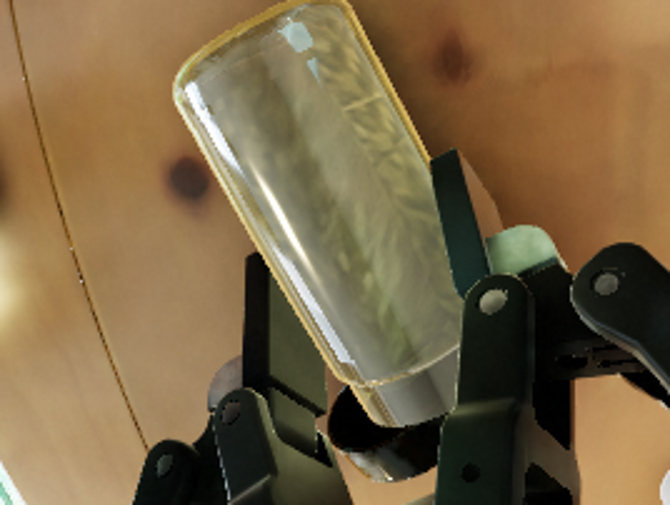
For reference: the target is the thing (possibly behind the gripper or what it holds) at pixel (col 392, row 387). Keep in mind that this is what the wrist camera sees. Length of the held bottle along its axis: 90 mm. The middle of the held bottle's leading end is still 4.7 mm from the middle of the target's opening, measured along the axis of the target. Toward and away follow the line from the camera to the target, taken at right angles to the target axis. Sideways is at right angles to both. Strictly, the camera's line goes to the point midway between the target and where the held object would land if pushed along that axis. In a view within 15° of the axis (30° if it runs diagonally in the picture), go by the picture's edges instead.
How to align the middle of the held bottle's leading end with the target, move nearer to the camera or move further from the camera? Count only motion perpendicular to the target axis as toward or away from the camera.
further
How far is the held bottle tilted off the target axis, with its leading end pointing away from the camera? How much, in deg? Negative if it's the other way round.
-6
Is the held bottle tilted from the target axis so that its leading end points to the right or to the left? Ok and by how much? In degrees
left, 7 degrees
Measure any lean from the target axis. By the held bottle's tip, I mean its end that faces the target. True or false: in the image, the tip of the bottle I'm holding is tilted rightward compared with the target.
False
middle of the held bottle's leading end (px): (439, 372)
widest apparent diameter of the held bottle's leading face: 166 px
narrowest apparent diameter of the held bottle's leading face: 69 px
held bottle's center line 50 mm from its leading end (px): (336, 190)
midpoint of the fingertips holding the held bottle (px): (366, 222)
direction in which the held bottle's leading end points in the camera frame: [0.45, 0.85, 0.27]
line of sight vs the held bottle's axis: 65 degrees
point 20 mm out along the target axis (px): (348, 334)
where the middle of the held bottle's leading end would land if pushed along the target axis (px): (449, 385)
